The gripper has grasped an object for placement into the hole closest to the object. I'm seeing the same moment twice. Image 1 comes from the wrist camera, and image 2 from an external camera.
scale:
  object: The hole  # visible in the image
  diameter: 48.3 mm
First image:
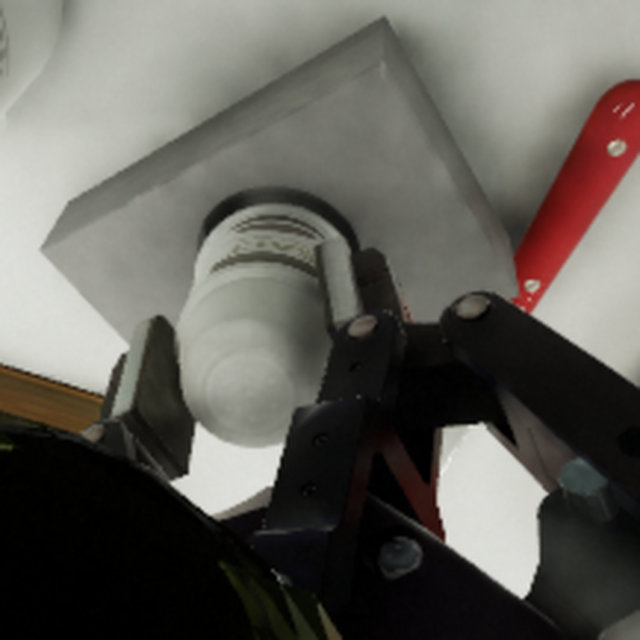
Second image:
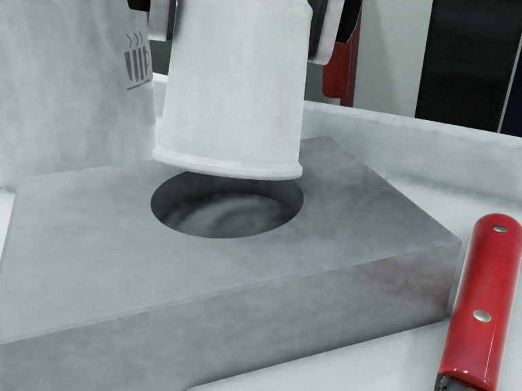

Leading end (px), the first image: [275, 282]
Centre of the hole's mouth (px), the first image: [277, 257]
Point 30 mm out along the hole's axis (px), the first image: [264, 325]
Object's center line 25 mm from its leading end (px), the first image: [268, 313]
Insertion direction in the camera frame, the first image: [0.16, -0.63, 0.76]
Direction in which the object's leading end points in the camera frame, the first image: [0.11, -0.33, 0.94]
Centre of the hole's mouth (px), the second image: [227, 196]
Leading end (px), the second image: [227, 166]
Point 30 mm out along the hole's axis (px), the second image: [223, 105]
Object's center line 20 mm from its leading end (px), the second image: [235, 100]
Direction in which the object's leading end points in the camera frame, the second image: [-0.12, 0.98, 0.17]
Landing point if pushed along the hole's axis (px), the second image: [229, 197]
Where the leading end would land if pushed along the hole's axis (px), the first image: [279, 259]
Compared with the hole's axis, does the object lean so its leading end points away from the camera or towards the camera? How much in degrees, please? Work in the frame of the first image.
20.0° away
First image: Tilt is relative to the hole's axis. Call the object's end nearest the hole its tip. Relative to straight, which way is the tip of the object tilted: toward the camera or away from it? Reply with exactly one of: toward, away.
away
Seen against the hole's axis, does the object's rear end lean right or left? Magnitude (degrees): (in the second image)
8.7° right
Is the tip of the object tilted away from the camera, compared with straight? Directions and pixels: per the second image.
No
